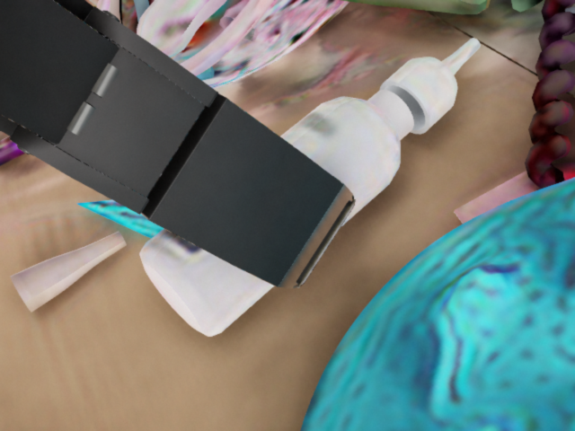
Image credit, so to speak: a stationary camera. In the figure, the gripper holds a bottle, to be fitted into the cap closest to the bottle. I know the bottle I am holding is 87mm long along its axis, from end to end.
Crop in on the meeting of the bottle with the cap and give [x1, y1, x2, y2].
[310, 40, 460, 190]
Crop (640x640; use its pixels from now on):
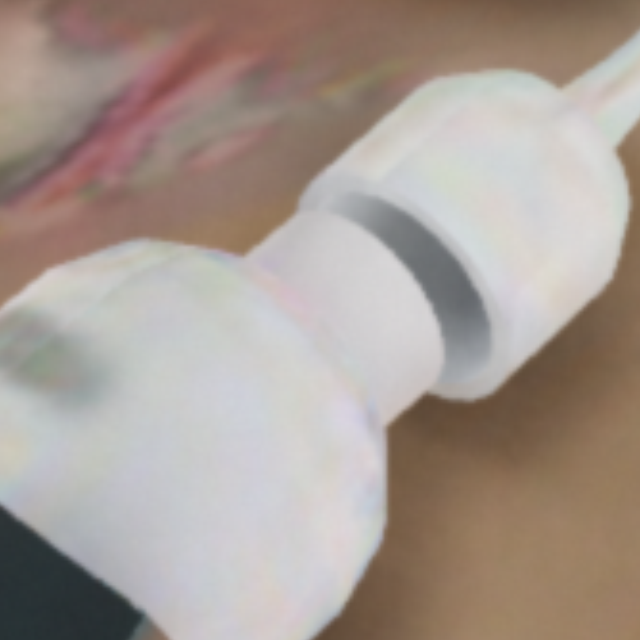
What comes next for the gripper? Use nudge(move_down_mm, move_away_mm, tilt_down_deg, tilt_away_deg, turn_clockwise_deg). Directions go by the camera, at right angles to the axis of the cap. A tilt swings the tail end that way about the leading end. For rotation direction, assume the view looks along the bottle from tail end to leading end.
nudge(1.2, 1.2, 2, 1, 0)
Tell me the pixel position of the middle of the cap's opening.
(400, 289)
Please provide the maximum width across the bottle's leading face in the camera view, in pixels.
219
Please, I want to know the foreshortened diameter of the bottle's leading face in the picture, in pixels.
114
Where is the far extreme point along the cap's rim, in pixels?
(356, 328)
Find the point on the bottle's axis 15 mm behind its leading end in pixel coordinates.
(213, 426)
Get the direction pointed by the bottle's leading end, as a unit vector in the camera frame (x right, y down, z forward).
[0.72, -0.61, 0.33]
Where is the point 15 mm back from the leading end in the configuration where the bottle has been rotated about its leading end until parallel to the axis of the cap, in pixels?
(217, 433)
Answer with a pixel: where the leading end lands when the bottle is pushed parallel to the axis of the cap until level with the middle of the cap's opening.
(395, 271)
